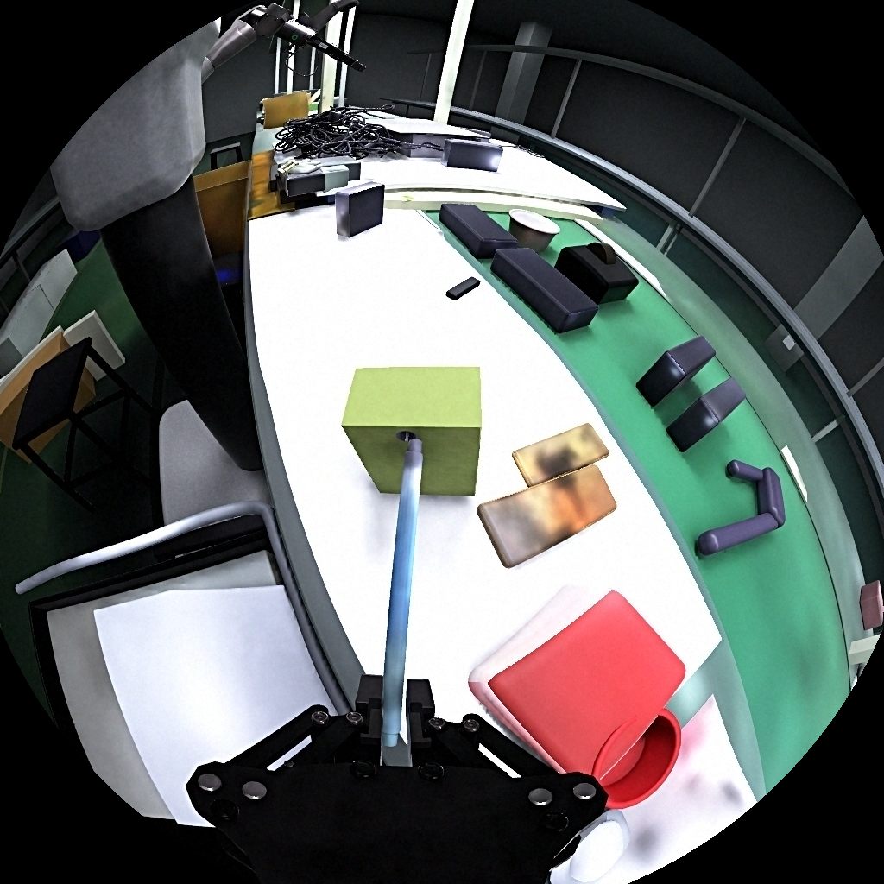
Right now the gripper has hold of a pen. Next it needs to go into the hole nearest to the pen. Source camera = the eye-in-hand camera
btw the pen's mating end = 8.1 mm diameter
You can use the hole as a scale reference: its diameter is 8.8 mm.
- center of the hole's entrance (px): (406, 436)
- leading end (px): (415, 441)
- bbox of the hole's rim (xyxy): [397, 431, 416, 441]
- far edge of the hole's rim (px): (406, 441)
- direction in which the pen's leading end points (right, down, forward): [0.07, -0.89, 0.45]
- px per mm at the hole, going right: 2.2
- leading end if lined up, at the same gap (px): (406, 442)
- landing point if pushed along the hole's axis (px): (416, 435)
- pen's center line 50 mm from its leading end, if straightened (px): (405, 552)
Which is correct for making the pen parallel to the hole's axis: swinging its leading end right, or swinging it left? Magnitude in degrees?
left, 1 deg
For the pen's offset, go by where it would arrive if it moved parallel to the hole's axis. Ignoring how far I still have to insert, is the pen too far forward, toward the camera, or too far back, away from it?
It's too far forward.
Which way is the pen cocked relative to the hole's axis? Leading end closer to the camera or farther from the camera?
closer
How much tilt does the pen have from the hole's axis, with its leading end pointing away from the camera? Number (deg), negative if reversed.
-4
